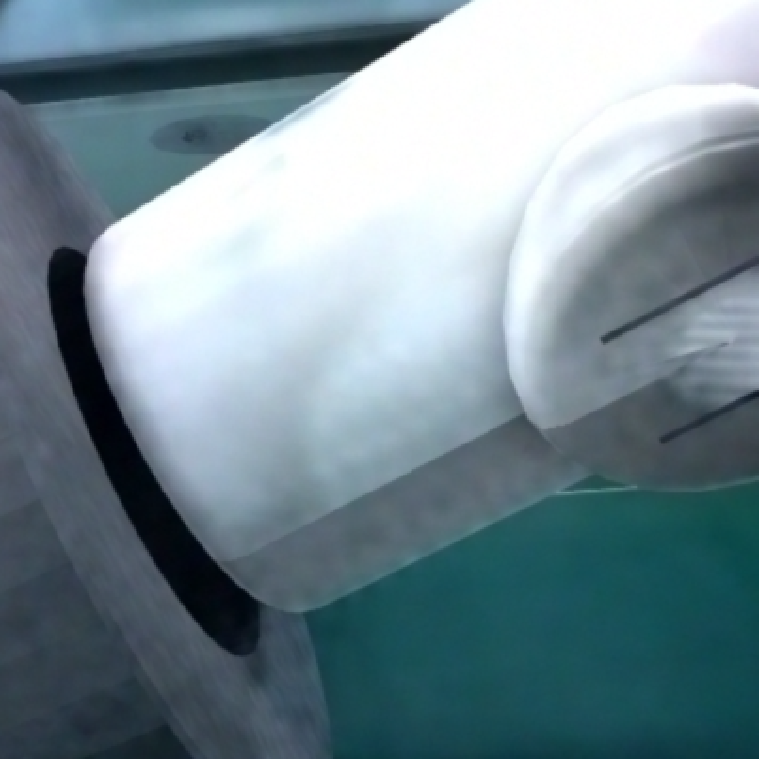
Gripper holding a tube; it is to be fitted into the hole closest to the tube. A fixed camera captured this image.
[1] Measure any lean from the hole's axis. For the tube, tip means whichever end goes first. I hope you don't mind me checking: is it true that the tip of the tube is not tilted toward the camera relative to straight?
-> Yes
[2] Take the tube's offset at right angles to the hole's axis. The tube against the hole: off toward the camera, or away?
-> away
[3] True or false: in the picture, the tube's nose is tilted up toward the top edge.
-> False
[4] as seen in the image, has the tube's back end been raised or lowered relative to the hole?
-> it's been raised.
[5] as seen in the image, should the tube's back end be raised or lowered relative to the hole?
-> it should be lowered.
